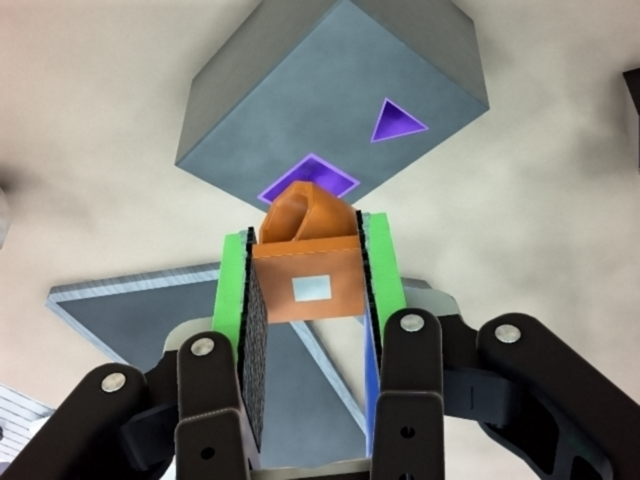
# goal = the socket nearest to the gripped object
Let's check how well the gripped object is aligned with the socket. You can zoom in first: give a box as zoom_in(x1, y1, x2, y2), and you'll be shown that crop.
zoom_in(160, 0, 500, 340)
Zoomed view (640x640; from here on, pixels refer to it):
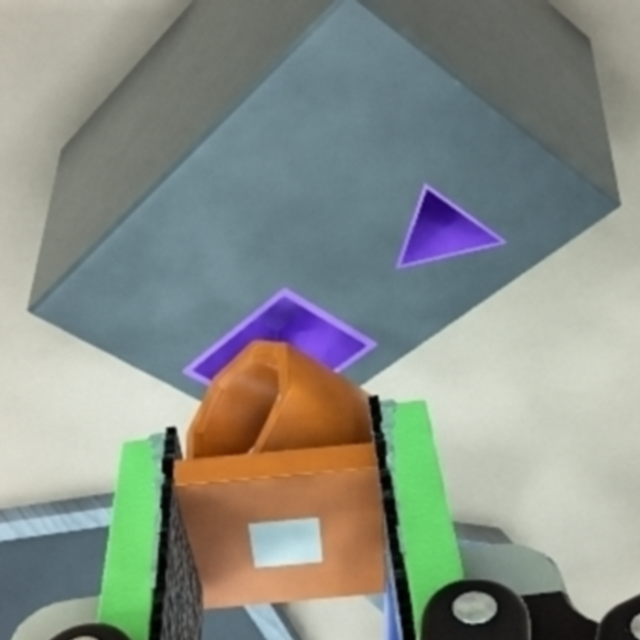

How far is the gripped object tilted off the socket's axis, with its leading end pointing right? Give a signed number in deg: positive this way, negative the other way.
-4.3

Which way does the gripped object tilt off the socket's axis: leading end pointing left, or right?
Left

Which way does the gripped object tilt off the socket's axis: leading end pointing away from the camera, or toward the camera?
Away

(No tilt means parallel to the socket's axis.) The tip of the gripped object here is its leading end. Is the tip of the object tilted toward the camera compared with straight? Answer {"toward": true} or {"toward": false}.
{"toward": false}

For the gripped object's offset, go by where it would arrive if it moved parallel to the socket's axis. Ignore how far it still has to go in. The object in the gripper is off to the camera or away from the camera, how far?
To the camera, 8.7 mm.

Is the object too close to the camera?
Yes.

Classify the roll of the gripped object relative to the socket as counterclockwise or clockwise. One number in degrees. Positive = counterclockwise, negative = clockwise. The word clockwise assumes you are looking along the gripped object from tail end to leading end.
-0.8

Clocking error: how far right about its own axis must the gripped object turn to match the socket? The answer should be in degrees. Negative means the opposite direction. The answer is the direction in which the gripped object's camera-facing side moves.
-0.8

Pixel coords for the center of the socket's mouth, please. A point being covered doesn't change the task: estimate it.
(278, 358)

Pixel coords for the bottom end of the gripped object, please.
(276, 384)

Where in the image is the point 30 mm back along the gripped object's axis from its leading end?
(284, 524)

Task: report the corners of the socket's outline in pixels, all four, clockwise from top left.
(191, 370), (283, 295), (367, 345), (273, 413)

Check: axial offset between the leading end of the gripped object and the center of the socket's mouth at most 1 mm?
No

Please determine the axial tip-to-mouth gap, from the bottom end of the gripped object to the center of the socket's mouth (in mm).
12.9 mm

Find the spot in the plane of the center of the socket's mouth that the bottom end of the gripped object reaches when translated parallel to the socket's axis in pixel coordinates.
(279, 324)

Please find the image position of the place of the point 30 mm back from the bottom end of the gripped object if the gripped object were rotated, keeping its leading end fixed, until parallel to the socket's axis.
(268, 541)
